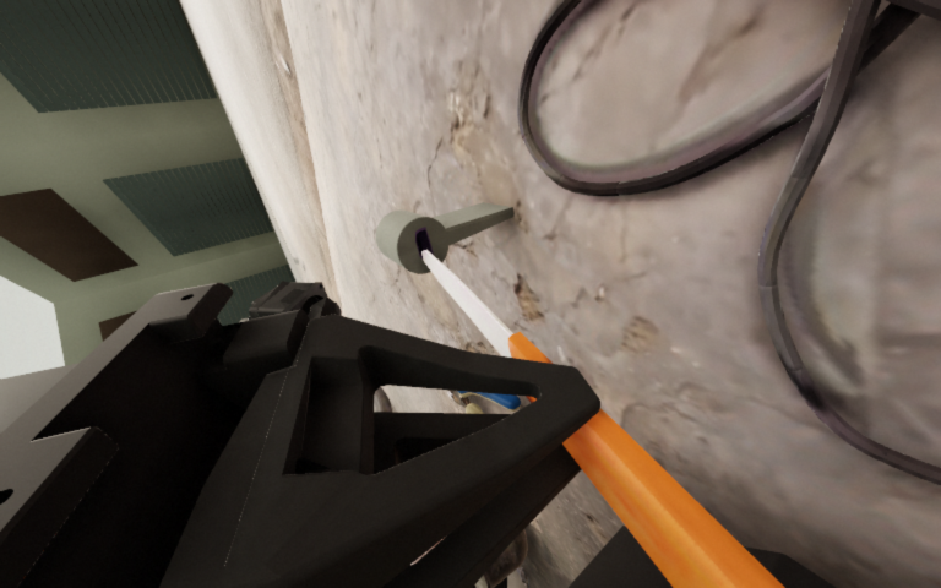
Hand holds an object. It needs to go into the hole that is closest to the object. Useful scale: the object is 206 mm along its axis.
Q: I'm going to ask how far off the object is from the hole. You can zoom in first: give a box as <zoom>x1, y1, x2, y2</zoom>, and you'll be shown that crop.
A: <zoom>350, 190, 480, 320</zoom>
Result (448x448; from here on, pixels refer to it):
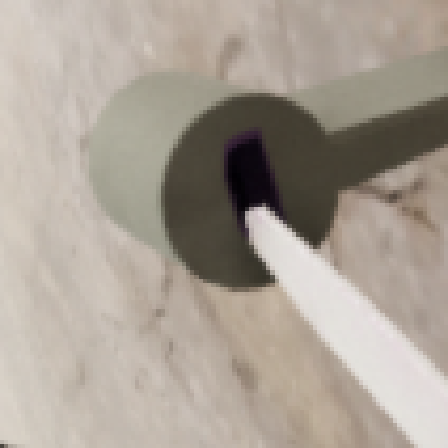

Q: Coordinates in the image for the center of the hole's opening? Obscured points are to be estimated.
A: (254, 194)

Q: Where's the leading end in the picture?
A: (252, 227)

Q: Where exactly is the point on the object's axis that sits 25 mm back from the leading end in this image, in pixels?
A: (302, 283)

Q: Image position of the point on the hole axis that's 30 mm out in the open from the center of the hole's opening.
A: (339, 231)

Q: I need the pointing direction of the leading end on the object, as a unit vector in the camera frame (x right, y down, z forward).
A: [-0.43, -0.45, 0.78]

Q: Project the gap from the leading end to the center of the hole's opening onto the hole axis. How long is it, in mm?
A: 3.2 mm

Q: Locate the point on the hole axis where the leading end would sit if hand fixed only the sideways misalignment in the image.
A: (263, 198)

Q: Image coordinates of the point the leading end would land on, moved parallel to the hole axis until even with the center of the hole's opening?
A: (244, 223)

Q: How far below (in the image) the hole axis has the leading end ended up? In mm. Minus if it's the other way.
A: 5.5

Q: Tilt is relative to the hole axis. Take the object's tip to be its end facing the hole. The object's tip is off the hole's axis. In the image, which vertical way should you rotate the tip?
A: Down

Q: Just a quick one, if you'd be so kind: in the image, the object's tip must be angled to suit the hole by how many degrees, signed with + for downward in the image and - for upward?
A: +10.4°

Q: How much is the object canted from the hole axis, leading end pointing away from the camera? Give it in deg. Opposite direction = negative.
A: 3.0

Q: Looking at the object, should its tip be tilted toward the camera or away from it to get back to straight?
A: toward
